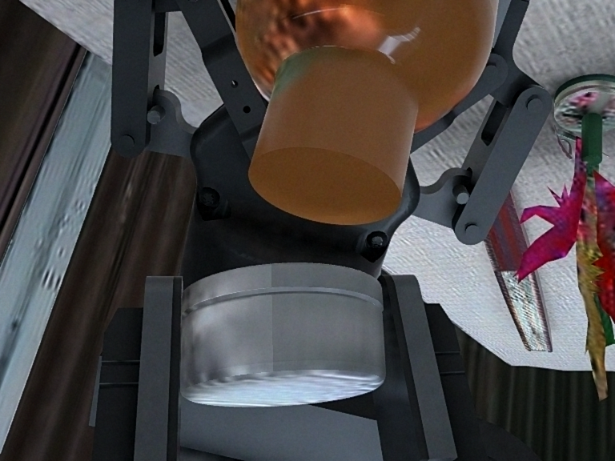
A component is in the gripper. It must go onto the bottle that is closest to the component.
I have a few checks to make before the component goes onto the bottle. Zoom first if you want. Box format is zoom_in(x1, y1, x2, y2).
zoom_in(70, 70, 440, 440)
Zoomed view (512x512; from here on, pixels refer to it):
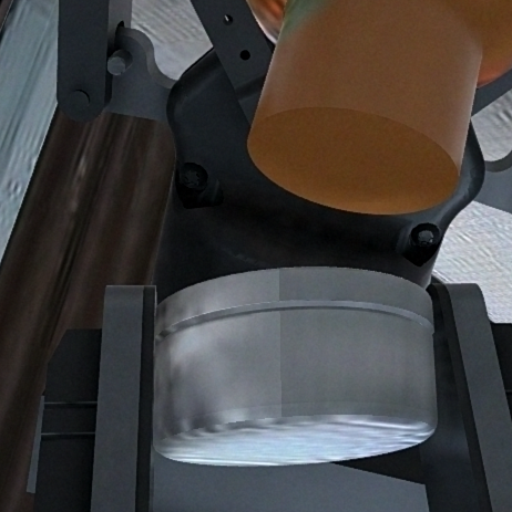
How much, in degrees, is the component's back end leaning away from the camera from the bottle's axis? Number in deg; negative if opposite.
0
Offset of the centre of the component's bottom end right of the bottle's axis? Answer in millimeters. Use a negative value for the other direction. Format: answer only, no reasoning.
-4
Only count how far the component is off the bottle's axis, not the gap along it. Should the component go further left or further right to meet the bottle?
right
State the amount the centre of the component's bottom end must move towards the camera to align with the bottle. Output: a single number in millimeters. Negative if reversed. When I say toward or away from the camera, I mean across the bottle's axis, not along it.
0
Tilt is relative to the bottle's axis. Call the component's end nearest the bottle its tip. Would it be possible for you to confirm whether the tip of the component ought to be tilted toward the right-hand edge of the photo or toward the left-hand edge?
It ought to be tilted toward the right-hand edge.
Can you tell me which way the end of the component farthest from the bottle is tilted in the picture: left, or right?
Right
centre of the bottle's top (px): (351,166)
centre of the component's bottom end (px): (293,314)
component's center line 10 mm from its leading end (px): (296,381)
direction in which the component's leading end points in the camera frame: [-0.07, -0.92, 0.39]
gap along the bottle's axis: 26 mm
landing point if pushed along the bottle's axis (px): (326,160)
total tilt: 15°
